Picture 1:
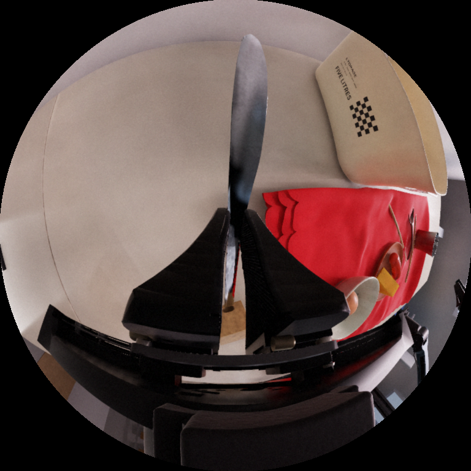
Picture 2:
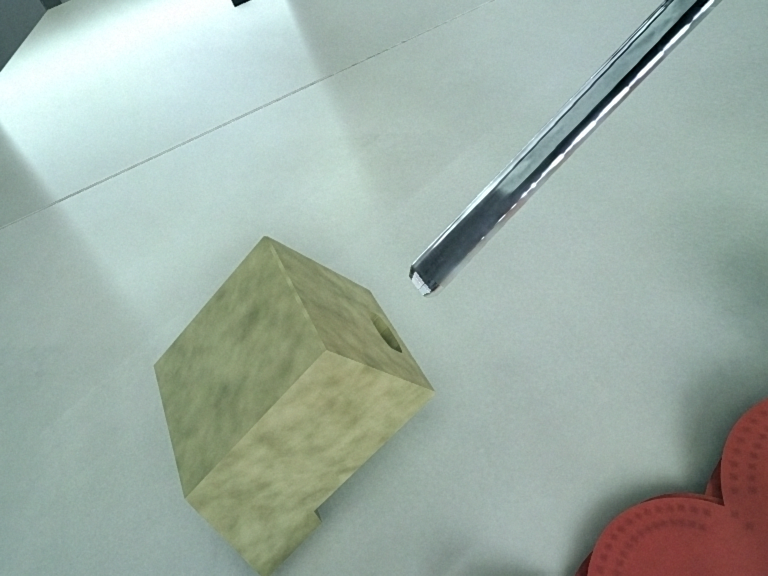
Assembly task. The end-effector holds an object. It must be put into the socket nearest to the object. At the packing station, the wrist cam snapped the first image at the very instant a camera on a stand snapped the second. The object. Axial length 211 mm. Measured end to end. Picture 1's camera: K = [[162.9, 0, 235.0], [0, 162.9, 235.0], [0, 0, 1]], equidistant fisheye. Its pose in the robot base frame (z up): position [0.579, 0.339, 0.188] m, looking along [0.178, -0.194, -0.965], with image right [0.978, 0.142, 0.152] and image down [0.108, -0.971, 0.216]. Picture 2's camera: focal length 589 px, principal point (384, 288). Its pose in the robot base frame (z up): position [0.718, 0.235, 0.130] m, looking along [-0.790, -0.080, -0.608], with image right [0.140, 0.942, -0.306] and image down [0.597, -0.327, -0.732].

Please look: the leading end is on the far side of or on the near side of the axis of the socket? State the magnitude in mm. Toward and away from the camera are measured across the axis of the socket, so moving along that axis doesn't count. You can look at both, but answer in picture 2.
near side, 0.8 mm
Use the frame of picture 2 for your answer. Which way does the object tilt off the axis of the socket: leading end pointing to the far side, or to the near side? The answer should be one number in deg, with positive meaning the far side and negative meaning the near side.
1
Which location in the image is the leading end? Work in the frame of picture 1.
(228, 305)
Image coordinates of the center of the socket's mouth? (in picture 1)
(228, 309)
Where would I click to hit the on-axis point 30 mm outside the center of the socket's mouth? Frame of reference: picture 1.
(229, 297)
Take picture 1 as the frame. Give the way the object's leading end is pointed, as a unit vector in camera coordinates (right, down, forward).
[-0.07, 0.76, 0.64]
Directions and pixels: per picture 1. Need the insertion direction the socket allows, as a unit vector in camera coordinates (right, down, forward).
[-0.06, 0.77, 0.64]
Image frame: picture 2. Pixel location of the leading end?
(417, 286)
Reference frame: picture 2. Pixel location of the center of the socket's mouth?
(384, 331)
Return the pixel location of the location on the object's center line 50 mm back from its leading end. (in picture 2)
(576, 122)
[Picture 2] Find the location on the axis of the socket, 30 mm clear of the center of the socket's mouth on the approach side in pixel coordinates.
(471, 241)
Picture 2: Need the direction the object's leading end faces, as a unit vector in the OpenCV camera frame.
[-0.67, 0.70, 0.25]
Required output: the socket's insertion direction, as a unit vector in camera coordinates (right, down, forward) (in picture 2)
[-0.67, 0.70, 0.24]
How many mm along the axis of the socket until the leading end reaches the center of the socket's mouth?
13.8 mm
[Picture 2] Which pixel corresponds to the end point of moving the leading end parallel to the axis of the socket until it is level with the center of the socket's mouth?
(378, 326)
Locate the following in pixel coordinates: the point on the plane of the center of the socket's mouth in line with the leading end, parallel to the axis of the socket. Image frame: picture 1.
(228, 310)
